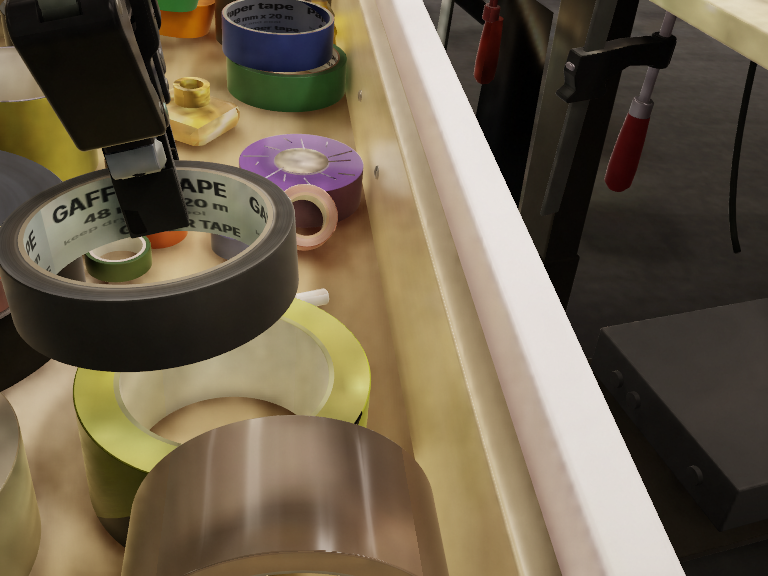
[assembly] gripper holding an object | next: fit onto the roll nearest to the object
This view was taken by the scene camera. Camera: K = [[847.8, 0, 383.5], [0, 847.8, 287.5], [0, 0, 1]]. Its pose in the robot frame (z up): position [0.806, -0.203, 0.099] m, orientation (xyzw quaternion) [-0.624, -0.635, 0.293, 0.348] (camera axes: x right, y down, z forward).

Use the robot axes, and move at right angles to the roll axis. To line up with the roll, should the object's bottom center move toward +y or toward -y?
+y
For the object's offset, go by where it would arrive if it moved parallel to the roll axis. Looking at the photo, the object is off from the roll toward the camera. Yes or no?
Yes
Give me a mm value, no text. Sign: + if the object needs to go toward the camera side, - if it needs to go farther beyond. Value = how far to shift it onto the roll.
-3.3
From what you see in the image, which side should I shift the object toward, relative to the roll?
The right
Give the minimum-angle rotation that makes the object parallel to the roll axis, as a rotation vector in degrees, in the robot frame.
[-4, 3, 0]
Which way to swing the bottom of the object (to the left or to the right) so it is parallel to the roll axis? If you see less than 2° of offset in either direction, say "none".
left
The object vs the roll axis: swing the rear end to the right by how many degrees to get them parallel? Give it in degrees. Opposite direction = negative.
3
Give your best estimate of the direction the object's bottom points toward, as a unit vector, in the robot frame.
[0.05, 0.07, -1.00]
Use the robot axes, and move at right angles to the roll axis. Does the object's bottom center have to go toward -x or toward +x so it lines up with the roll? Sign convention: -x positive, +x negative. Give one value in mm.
7.3
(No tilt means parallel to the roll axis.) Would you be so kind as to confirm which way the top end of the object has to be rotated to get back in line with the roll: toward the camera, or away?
Toward
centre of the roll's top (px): (226, 371)
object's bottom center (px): (160, 286)
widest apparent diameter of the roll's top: 298 px
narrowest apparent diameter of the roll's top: 197 px
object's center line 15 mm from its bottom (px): (153, 247)
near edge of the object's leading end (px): (160, 371)
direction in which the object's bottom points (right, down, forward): [0.00, 0.84, 0.55]
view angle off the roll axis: 48°
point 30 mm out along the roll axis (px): (223, 307)
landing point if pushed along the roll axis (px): (169, 382)
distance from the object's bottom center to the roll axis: 20.9 mm
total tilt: 5°
